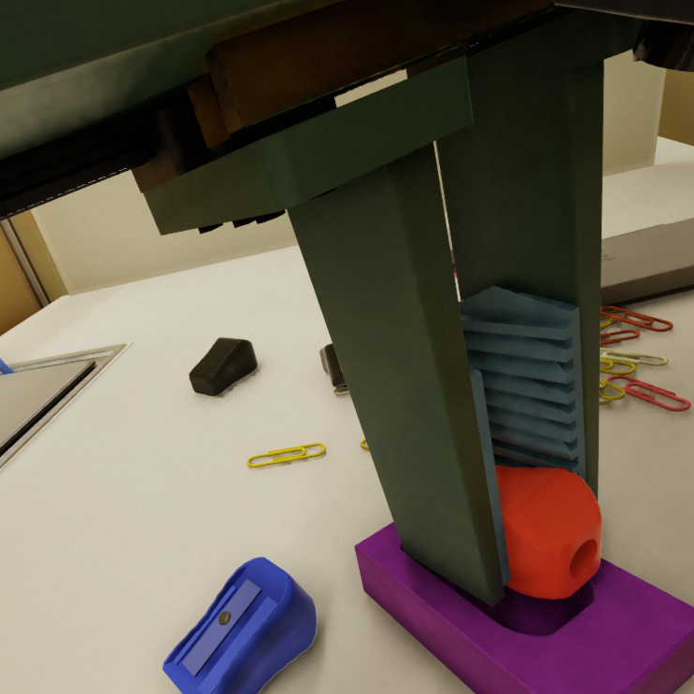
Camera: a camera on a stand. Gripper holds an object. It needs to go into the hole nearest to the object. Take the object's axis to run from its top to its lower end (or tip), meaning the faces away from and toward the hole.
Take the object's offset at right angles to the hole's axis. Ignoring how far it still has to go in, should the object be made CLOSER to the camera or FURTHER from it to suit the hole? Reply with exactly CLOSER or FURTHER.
CLOSER
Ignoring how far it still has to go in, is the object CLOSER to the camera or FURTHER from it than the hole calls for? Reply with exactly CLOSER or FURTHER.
FURTHER
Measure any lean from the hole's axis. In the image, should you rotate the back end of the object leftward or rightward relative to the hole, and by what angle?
Rightward, 4°
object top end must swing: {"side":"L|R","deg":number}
{"side":"R","deg":4}
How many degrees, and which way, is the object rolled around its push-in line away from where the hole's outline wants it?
3° counterclockwise.
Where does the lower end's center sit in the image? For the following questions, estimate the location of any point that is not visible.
x=503, y=544
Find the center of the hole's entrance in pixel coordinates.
x=492, y=565
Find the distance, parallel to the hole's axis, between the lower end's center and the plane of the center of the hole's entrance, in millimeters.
2.0 mm
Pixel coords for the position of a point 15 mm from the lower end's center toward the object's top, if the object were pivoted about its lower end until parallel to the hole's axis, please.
x=503, y=489
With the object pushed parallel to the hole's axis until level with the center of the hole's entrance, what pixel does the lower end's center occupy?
x=503, y=551
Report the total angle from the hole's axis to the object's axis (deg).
4 degrees
